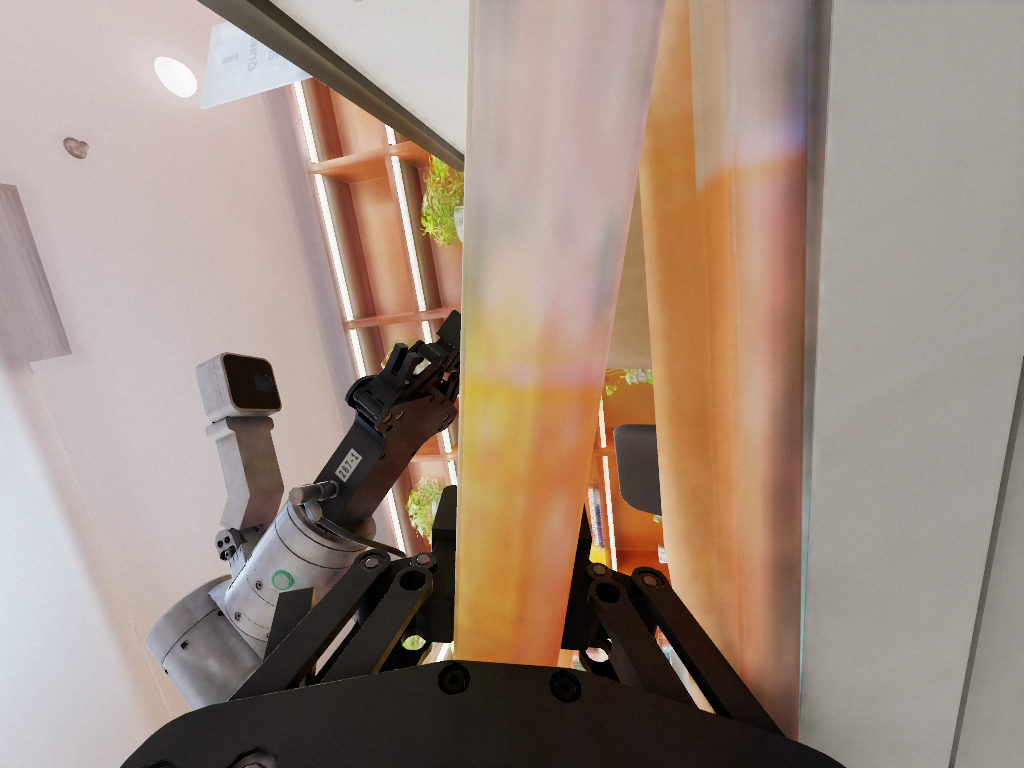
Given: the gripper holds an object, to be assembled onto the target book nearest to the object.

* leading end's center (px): (545, 415)
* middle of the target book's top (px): (670, 383)
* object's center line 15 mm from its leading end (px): (501, 412)
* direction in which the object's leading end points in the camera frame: [1.00, 0.07, 0.01]
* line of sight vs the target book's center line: 84°
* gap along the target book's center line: 40.6 mm
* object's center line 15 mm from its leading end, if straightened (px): (502, 418)
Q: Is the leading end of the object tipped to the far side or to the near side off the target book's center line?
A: far side
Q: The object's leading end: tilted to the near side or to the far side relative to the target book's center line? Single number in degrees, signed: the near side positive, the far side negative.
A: -16
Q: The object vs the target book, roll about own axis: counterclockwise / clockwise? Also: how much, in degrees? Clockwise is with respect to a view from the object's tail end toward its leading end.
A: 8° clockwise
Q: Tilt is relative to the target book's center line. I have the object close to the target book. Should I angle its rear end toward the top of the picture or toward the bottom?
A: Bottom
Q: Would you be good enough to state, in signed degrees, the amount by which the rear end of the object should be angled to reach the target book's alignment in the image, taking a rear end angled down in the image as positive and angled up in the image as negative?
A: +8°
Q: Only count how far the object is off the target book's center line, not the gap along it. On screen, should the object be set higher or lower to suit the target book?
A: higher
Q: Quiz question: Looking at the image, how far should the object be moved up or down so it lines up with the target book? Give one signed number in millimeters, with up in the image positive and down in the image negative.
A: +7.5 mm
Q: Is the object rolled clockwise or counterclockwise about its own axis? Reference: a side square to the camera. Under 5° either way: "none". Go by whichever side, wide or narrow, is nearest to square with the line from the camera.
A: clockwise
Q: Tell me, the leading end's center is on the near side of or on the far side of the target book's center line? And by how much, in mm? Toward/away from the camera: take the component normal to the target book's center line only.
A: Unclear from this view: probably between 8.0 mm to the near side and 4.0 mm to the far side. I'd look again from closer, or from another side.
